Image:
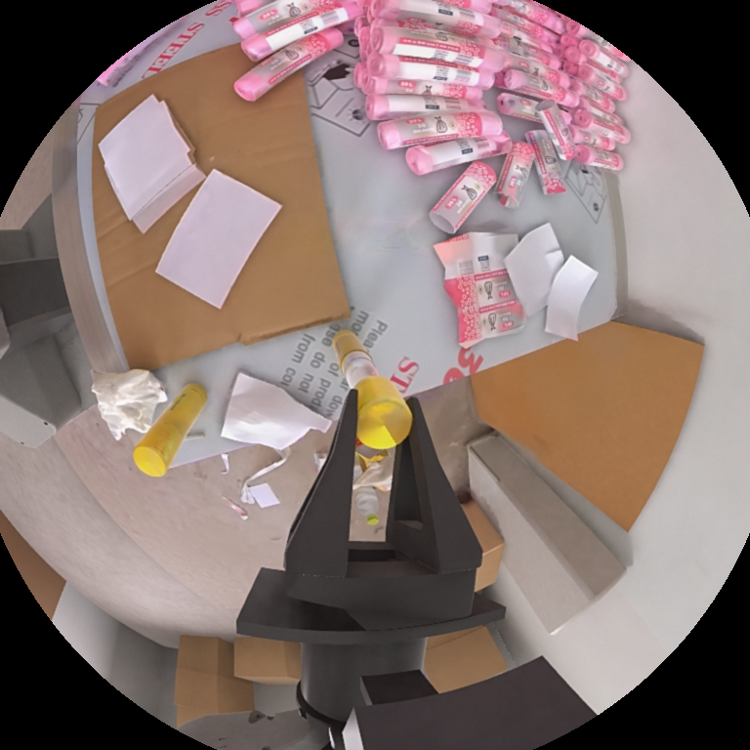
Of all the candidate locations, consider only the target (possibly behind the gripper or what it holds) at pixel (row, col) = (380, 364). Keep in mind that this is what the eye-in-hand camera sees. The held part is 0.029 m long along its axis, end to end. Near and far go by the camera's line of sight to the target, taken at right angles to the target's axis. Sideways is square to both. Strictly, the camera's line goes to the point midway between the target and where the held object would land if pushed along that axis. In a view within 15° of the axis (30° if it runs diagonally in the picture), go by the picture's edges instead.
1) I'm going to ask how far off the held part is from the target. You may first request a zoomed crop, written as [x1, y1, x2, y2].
[310, 330, 430, 450]
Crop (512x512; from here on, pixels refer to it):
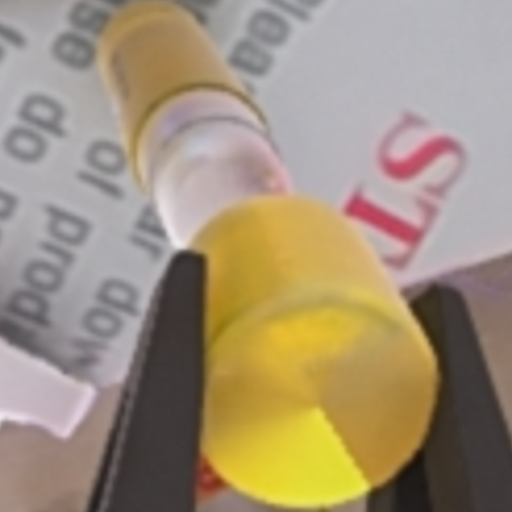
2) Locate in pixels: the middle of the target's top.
x=233, y=216
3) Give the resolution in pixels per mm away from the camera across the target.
6.1
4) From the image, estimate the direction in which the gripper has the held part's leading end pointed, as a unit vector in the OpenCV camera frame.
[-0.15, -0.32, 0.94]
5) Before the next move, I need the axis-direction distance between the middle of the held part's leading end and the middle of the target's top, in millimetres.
33.7 mm
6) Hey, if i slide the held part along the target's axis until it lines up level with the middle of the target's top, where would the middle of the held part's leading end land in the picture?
x=226, y=194
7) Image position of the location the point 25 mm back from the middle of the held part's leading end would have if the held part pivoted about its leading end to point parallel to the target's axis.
x=329, y=396
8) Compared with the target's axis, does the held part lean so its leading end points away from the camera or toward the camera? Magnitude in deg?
away, 4°
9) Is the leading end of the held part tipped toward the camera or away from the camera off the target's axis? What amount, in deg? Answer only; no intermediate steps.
away, 4°
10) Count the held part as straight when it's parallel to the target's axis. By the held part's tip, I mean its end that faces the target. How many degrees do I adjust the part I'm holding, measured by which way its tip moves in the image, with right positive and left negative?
-3°
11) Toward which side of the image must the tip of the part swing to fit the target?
Left
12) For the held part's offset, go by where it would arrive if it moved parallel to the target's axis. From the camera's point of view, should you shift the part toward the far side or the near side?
The far side
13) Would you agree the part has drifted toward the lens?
Yes
